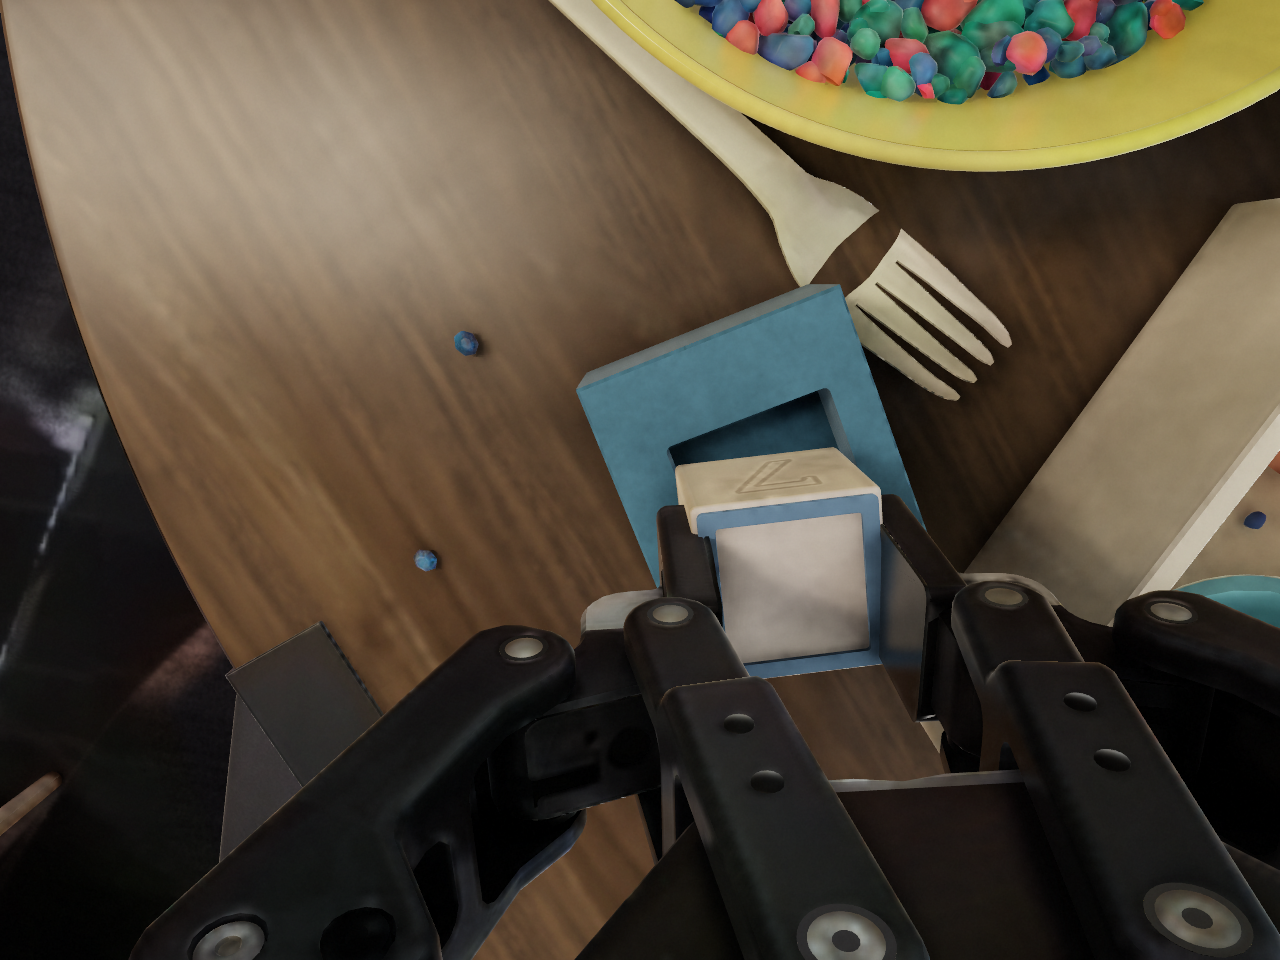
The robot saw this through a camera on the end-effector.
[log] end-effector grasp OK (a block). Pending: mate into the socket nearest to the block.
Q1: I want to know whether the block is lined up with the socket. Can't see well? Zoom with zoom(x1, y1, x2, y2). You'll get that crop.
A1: zoom(560, 280, 1050, 770)
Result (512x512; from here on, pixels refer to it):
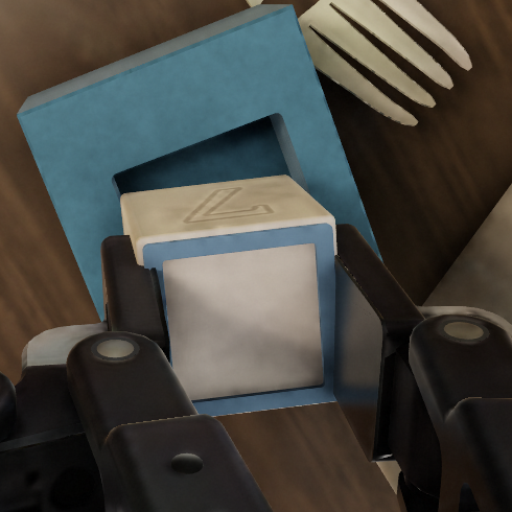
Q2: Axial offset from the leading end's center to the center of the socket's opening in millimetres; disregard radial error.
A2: Can't tell exactly from nearly end-on: about 5 to 25 mm. A side view would help.
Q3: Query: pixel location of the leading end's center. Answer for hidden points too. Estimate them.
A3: [211, 264]
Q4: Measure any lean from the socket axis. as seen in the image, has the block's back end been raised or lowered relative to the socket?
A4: it's been lowered.
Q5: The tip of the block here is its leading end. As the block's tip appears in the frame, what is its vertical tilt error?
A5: Tip tilted up
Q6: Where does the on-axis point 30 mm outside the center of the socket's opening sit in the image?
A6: [250, 266]
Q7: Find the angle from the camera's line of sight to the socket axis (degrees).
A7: 14
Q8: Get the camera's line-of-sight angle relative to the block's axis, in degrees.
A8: 20
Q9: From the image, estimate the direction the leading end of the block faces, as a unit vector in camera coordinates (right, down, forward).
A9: [-0.06, -0.24, 0.97]
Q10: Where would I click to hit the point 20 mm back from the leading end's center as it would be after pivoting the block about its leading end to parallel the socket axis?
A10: [226, 296]
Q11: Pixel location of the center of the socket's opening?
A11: [225, 226]
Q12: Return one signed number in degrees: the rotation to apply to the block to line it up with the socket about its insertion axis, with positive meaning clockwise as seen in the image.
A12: -15
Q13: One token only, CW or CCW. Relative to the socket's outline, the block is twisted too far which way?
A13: CW
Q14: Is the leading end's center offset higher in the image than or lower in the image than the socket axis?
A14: lower
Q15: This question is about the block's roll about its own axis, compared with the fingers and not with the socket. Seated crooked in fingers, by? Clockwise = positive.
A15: -4°
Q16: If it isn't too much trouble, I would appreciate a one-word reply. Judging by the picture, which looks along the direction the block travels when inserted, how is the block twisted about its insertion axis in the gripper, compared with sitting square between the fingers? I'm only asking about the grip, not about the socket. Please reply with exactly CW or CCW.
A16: CCW
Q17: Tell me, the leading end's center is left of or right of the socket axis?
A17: left
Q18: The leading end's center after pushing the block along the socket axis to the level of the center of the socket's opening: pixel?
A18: [204, 250]
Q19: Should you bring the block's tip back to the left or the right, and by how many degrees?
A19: The right, 3°
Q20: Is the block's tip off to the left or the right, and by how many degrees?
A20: The left, 3°
